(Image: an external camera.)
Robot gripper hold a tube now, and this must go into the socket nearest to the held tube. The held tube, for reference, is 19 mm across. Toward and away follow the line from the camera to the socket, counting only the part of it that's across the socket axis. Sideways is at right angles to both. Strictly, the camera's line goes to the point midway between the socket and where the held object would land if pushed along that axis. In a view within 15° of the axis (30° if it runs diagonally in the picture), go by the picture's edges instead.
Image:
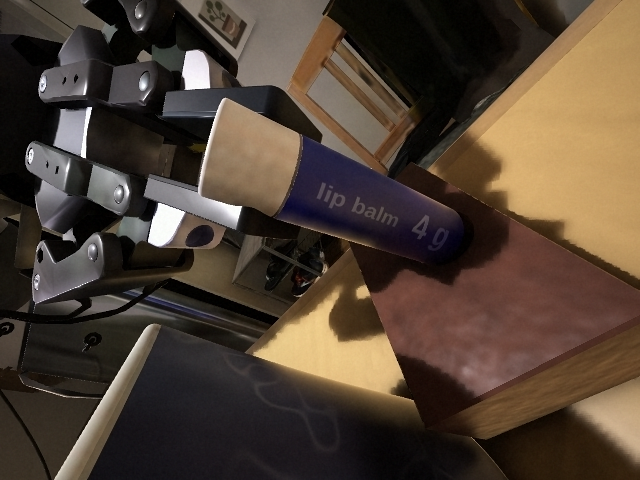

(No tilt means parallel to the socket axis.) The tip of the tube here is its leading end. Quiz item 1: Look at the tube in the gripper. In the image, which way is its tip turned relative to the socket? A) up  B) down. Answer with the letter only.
A
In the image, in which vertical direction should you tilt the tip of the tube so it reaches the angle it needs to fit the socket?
Down
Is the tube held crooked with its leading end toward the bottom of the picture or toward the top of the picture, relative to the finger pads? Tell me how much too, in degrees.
down, 2°
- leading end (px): (434, 235)
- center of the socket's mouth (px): (440, 237)
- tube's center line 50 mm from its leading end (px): (292, 180)
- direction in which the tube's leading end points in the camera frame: [0.86, 0.24, 0.44]
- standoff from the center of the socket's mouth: 2.9 mm
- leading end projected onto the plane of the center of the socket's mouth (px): (439, 239)
